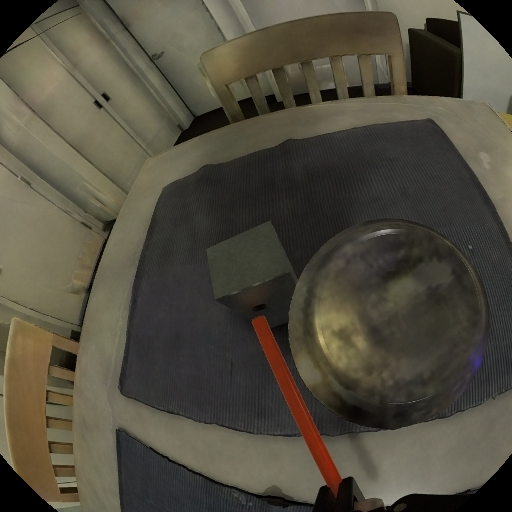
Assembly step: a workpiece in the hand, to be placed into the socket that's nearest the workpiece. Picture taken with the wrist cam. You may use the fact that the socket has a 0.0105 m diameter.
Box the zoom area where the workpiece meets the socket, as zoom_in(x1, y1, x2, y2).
zoom_in(220, 270, 320, 370)
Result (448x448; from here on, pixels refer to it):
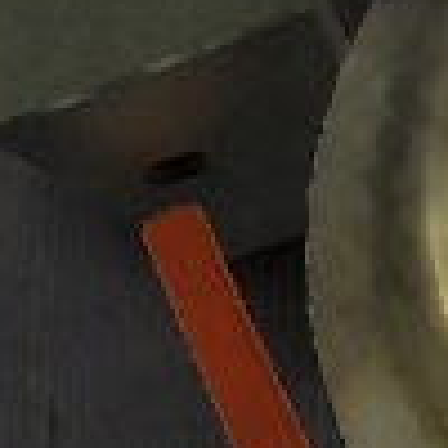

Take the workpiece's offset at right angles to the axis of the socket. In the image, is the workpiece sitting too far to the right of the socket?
No

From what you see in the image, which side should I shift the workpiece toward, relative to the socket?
The right

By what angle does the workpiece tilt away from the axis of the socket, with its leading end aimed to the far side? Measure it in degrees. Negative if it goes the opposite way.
4

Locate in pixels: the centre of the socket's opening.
[176, 169]

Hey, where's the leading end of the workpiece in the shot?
[170, 220]

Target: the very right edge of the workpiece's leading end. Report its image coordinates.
[200, 207]

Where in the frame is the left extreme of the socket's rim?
[137, 180]

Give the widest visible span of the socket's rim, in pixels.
80

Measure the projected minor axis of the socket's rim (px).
26

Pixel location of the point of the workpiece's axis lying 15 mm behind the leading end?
[215, 323]

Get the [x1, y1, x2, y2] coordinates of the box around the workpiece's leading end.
[140, 204, 200, 235]

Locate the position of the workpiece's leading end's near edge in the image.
[167, 209]

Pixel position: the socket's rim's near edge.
[173, 156]

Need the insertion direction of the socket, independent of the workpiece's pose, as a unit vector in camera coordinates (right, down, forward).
[-0.25, -0.81, 0.53]

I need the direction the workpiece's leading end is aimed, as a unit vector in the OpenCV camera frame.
[-0.37, -0.74, 0.57]

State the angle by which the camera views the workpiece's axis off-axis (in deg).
70

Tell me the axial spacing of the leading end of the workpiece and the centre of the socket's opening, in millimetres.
6.4

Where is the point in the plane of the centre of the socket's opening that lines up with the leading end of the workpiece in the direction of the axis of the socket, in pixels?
[158, 175]
